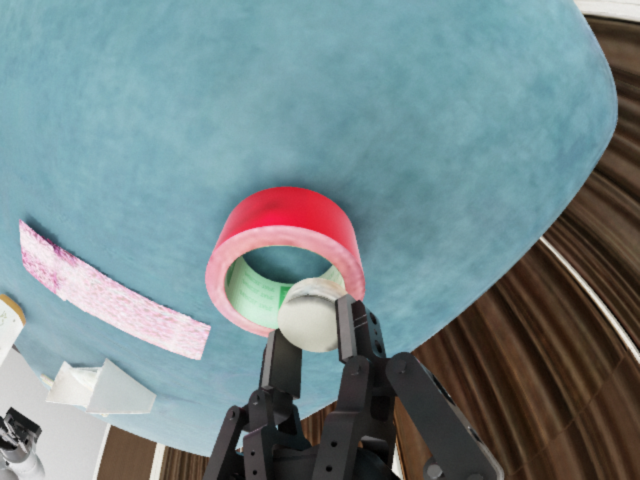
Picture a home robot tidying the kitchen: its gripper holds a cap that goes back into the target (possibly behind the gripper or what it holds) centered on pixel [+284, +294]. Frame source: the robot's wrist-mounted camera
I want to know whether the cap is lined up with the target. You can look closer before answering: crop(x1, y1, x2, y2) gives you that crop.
crop(120, 190, 400, 470)
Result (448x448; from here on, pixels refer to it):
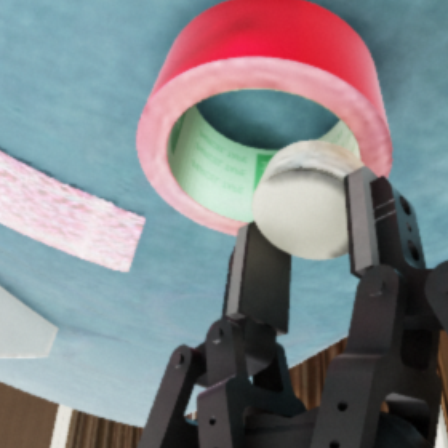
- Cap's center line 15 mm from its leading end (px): x=311, y=212
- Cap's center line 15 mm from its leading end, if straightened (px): x=319, y=219
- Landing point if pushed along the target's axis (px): x=318, y=167
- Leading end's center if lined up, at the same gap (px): x=260, y=187
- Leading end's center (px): x=318, y=187
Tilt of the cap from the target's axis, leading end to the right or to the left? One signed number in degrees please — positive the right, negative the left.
12.1
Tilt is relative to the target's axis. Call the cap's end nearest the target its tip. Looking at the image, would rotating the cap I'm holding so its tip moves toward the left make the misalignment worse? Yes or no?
No
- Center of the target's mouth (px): x=262, y=167
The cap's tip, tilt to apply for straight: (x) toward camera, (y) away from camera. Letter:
x
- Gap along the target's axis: 10.1 mm
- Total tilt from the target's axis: 17.5°
